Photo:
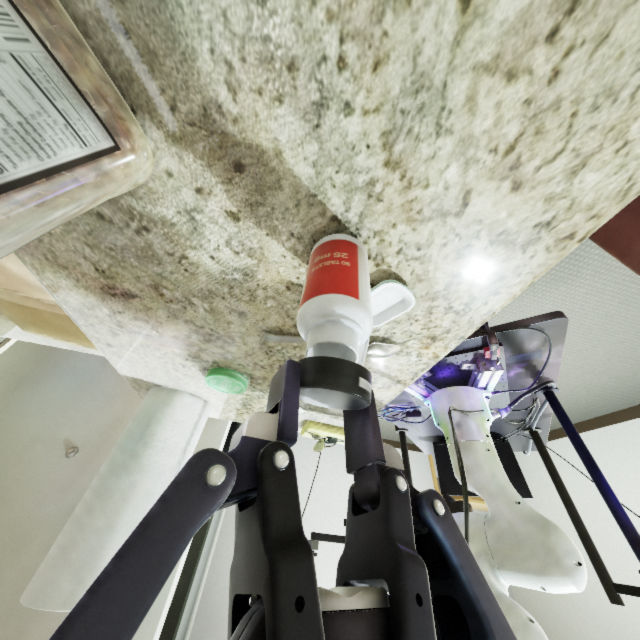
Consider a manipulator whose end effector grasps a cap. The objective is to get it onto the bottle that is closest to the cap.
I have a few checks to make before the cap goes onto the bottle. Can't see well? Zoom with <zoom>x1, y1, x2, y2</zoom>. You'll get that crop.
<zoom>270, 310, 400, 440</zoom>
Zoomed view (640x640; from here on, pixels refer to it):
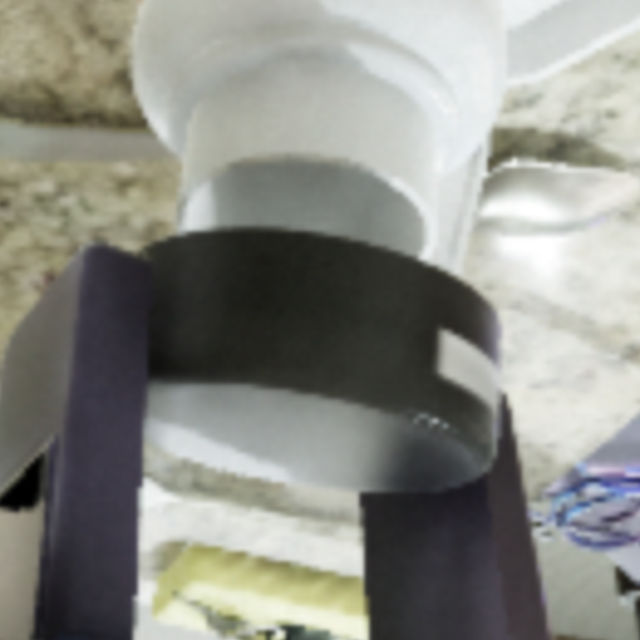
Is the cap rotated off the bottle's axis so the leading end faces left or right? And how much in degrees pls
Right, 4 degrees
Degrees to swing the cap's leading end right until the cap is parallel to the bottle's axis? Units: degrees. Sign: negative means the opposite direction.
-4
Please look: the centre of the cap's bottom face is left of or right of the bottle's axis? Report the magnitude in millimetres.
Right, 0.9 mm
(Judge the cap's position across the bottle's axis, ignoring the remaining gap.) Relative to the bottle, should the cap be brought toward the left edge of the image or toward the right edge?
It should be brought toward the left edge.
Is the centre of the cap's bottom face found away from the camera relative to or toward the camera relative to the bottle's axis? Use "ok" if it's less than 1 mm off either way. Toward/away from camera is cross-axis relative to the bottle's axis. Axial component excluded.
Toward
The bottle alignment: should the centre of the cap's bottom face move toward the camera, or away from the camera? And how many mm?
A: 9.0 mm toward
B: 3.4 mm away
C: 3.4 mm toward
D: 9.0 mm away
D
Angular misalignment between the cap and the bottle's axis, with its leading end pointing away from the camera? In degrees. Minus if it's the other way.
-10
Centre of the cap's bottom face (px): [308, 305]
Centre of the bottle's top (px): [305, 232]
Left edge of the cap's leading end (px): [124, 277]
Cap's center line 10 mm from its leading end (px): [295, 399]
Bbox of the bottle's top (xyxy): [174, 152, 438, 299]
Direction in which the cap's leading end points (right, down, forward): [0.16, -0.83, 0.53]
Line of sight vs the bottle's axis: 57 degrees
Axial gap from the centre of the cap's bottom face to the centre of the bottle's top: 14.9 mm
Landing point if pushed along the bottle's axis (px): [316, 189]
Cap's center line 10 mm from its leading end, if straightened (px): [303, 394]
